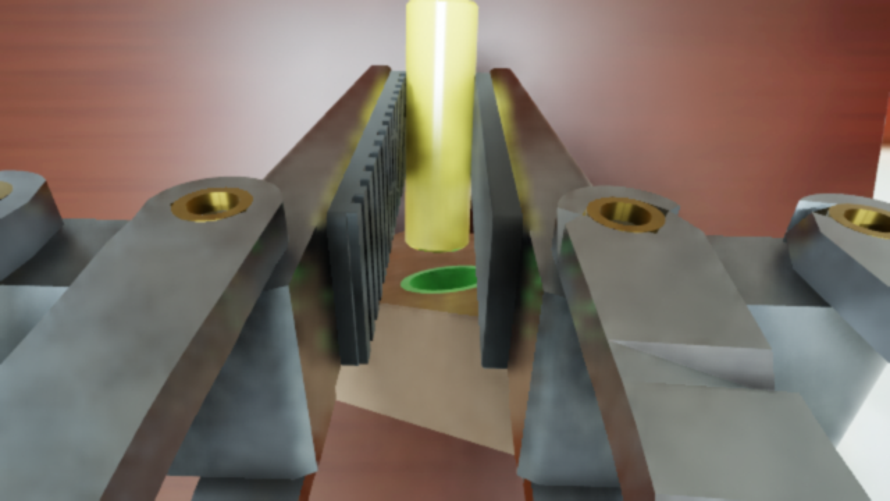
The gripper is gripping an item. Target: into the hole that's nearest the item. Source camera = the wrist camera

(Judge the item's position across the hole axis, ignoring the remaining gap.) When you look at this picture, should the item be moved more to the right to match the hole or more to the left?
right
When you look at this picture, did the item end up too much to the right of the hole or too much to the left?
left
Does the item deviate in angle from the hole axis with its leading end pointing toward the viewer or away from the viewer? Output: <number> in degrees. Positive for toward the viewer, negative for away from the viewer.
-5
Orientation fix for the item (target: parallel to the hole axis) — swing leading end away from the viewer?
No
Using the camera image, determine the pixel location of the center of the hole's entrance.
[448, 278]
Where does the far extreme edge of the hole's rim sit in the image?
[446, 268]
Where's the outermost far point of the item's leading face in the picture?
[436, 240]
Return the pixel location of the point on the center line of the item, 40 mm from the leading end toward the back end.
[441, 57]
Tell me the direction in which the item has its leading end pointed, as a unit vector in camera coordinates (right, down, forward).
[-0.03, 0.95, 0.31]
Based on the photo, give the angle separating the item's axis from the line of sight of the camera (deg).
72°
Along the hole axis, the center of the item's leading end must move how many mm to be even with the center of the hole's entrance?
6.8 mm
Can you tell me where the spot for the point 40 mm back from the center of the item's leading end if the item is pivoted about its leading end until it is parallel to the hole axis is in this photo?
[415, 59]
